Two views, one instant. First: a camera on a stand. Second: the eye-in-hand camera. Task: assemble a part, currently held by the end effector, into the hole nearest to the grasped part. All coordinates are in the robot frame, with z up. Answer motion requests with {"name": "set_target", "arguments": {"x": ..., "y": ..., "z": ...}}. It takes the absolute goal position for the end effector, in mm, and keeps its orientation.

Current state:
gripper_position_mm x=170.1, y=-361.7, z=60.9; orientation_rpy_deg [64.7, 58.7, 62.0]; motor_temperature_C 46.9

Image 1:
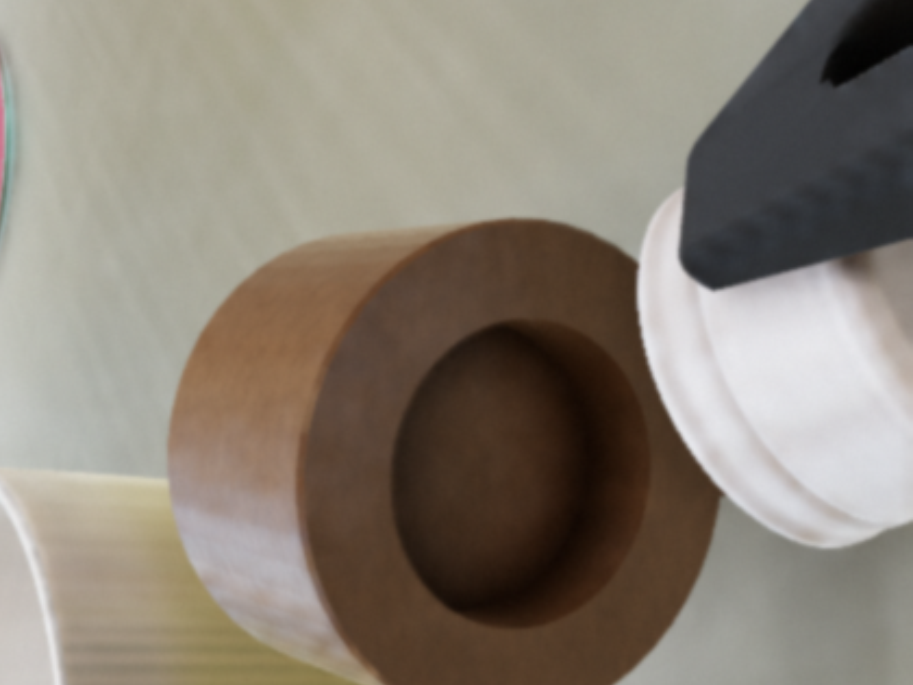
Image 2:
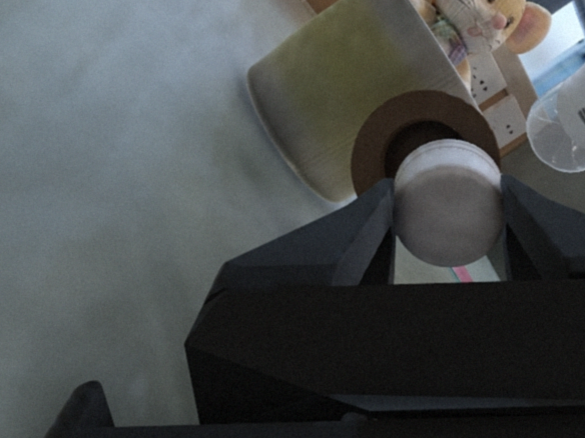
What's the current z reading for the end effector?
60.9 mm
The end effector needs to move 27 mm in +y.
{"name": "set_target", "arguments": {"x": 170.1, "y": -334.7, "z": 60.9}}
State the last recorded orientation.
[64.7, 58.7, 62.0]
